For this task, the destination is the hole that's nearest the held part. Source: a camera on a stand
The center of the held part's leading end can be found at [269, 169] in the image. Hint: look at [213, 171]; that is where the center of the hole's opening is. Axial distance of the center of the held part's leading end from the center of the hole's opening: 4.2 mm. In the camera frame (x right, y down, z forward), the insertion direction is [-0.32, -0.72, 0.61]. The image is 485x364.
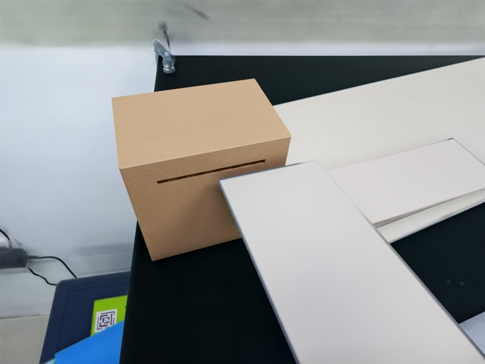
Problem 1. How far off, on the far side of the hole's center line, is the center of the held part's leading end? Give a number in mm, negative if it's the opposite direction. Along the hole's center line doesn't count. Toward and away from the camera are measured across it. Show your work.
Leading end at [269, 169], hole at [213, 171]
Gap along the axis ≈ 4.2 mm
Pushed straight in, it lands at [266, 164]
Its miss has a component of 14.4 px farther from the camera
Scale that way ≈ 1.35 px/mm
Offset = 14.4 / 1.35 = 10.7 mm
=> +10.7

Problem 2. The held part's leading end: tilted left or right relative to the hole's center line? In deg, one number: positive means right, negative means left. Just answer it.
-3

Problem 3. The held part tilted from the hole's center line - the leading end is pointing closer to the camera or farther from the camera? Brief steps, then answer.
Leading end at [269, 169]
50 mm back along its center line: [320, 250]
If it were straight, that would be at [316, 259]
The difference has a component of 6.2 px closer to the camera
At about 0.99 px/mm, that's 6.2 / 0.99 = 6.3 mm
Its tail end leans asin(6.3 / 50) = 7° that way, so its leading end points farther from the camera
=> farther

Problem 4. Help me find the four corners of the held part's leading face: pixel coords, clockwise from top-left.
[218, 179], [316, 158], [315, 161], [218, 182]

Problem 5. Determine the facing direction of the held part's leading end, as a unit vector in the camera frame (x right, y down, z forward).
[-0.33, -0.63, 0.71]

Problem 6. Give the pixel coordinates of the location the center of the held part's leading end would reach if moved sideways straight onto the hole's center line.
[215, 178]
